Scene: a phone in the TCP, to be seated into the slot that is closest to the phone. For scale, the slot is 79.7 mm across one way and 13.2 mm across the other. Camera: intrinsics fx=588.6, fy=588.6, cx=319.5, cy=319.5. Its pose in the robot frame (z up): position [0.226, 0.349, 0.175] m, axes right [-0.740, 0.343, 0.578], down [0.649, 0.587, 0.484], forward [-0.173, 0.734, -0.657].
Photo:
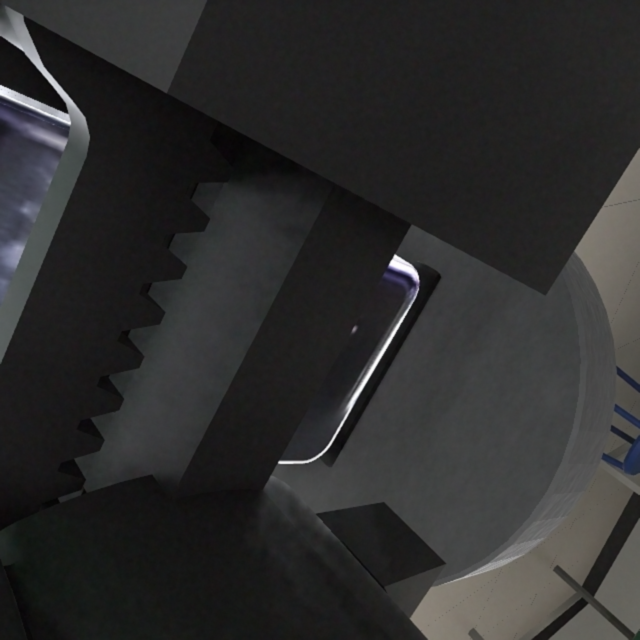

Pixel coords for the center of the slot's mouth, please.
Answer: [371, 366]
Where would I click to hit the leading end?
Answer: [363, 365]
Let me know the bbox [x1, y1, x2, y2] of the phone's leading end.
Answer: [309, 272, 423, 454]
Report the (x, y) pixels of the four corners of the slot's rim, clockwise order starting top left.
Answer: [415, 257], [443, 274], [330, 469], [309, 446]
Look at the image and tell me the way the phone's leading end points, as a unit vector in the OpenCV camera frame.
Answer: [0.68, 0.17, 0.71]
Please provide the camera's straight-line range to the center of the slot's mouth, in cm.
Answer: 20.7 cm
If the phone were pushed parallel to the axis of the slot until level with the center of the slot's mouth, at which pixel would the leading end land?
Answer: [366, 365]
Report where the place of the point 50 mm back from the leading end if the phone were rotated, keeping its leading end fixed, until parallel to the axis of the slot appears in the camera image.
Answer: [256, 344]
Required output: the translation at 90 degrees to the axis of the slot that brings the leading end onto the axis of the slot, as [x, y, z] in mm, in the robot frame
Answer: [-0.9, -0.5, 2.1]
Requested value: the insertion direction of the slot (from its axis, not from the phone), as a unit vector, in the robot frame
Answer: [-0.51, 0.86, 0.00]
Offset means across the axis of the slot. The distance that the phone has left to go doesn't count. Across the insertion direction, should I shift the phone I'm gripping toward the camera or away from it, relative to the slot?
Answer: I should shift it toward the camera.
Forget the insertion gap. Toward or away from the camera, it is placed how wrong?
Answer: Too far away from the camera
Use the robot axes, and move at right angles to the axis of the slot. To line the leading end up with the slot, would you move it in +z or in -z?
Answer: +z
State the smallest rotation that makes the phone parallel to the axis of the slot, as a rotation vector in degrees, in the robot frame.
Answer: [0, 0, 0]
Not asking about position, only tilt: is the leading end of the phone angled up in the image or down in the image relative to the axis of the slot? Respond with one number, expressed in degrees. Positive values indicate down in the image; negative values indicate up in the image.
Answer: 0
